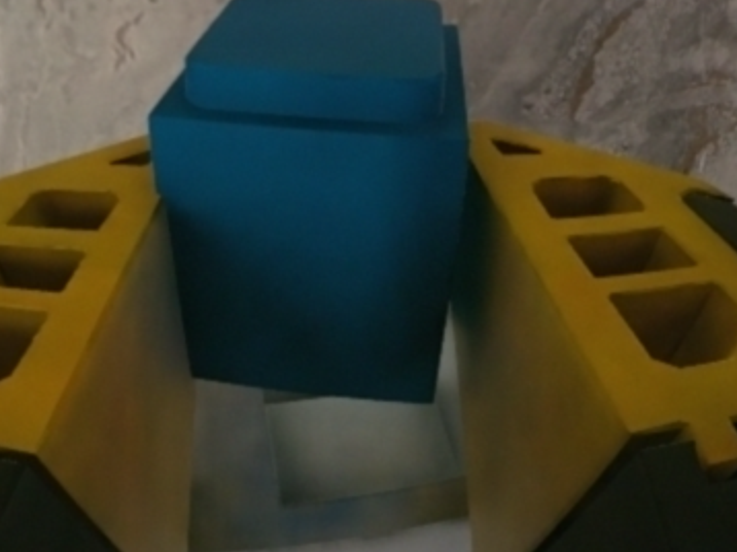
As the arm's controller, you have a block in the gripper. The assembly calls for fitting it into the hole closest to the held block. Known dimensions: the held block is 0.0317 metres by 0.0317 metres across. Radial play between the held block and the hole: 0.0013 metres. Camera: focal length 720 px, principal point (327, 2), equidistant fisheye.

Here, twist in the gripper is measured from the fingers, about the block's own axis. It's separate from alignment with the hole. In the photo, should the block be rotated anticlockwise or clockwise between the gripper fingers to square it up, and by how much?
It should be rotated 8° anticlockwise between the fingers.
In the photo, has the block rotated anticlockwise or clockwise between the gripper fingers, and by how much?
It has rotated 8° clockwise between the fingers.
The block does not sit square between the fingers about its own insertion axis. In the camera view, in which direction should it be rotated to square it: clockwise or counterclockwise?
Counterclockwise
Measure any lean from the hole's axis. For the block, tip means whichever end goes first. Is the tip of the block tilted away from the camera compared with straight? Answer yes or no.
no
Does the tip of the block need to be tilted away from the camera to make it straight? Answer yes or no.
yes
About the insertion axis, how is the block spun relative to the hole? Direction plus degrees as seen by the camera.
CW 17°
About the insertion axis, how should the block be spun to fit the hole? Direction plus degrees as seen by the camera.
CCW 17°
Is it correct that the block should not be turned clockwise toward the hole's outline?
Yes
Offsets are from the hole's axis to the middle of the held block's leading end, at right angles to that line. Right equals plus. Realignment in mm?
8.0 mm
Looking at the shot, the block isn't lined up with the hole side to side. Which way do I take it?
Right
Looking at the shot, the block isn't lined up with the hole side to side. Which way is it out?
Left
